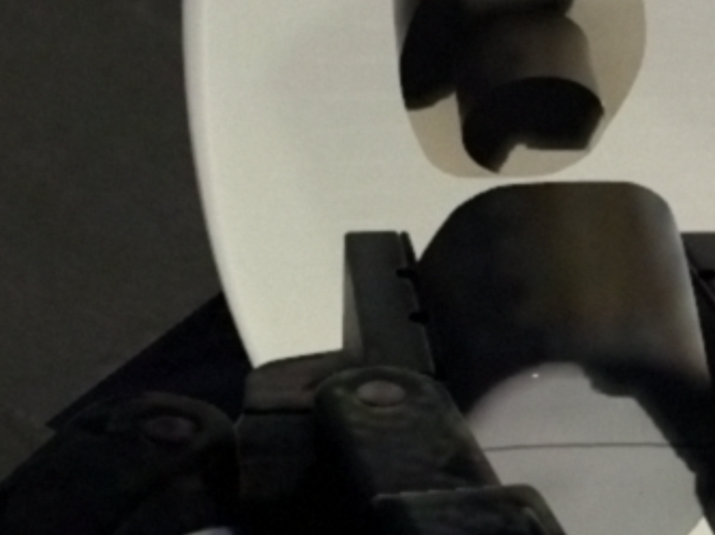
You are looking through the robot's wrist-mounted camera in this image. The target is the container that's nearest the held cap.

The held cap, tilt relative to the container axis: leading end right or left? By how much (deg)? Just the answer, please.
1 degree left

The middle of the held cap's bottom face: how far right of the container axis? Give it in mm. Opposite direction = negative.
-3

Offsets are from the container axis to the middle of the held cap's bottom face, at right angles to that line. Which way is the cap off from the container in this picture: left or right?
left

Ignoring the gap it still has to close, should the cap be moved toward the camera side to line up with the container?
No

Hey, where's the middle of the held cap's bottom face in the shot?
(538, 321)

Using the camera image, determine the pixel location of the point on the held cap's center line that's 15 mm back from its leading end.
(558, 435)

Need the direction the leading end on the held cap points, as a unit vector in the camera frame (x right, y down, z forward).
[0.01, -0.76, 0.65]

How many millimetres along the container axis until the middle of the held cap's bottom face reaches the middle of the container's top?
33 mm

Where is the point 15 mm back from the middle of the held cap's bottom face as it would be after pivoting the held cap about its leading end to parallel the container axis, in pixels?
(556, 436)

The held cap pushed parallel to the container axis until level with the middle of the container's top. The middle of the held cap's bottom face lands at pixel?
(504, 111)
